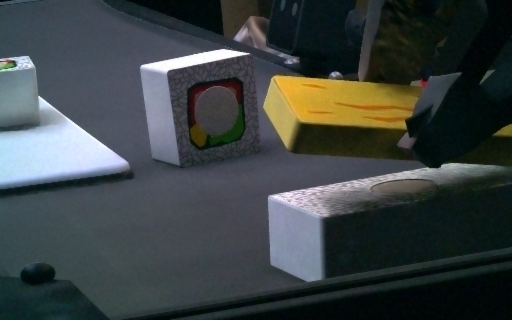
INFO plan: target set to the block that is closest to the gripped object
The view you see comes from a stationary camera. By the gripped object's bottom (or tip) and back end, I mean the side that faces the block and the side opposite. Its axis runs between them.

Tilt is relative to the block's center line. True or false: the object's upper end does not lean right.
false
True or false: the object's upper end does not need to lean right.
true
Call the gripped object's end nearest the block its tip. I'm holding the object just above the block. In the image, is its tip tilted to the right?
No
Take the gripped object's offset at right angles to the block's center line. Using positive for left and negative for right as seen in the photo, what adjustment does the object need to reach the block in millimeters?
-1 mm
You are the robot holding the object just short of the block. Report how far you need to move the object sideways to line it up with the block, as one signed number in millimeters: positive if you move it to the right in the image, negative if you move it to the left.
+1 mm
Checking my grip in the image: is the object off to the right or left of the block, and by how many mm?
Left, 1 mm
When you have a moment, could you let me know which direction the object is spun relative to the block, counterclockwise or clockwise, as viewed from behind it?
Clockwise
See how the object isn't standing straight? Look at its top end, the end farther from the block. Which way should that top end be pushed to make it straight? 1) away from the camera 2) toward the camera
1
